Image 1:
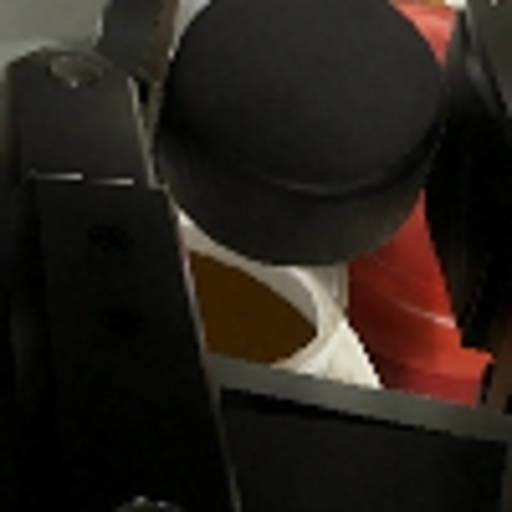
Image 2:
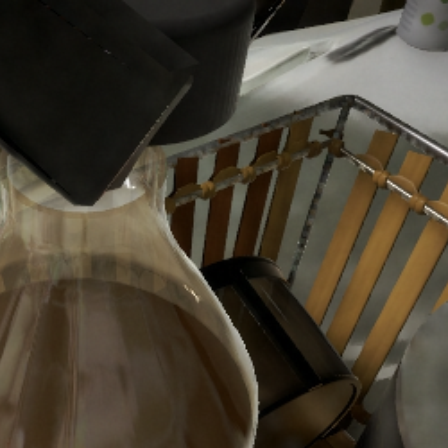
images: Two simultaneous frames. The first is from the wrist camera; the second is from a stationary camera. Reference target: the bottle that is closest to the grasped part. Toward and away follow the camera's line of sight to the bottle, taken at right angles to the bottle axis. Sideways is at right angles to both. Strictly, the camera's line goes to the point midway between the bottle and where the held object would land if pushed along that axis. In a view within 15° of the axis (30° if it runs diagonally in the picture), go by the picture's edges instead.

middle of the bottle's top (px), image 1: x=236, y=267
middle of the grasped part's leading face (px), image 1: x=291, y=149
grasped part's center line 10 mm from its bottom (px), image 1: x=307, y=94
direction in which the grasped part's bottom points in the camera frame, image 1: [-0.15, 0.71, 0.69]
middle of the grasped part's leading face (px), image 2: x=123, y=89
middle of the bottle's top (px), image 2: x=82, y=162
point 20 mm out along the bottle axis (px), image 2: x=85, y=37
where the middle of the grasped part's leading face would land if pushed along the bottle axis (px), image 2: x=117, y=181
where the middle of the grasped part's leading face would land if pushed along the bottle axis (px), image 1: x=256, y=219
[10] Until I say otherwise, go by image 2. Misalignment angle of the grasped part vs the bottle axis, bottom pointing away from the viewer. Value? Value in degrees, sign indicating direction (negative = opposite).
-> -5.0
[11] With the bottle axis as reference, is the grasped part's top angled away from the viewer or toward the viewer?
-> away
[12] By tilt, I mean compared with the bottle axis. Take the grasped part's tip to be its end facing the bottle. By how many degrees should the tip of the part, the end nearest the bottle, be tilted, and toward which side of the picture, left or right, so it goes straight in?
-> 3.1° to the right
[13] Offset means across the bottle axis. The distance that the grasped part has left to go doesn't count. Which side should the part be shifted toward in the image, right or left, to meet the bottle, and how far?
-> Left, 5 mm
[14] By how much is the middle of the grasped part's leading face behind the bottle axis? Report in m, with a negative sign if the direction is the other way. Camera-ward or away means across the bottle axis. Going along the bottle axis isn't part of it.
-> -0.004
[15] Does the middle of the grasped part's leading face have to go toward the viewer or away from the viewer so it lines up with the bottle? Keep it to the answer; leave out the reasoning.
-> away
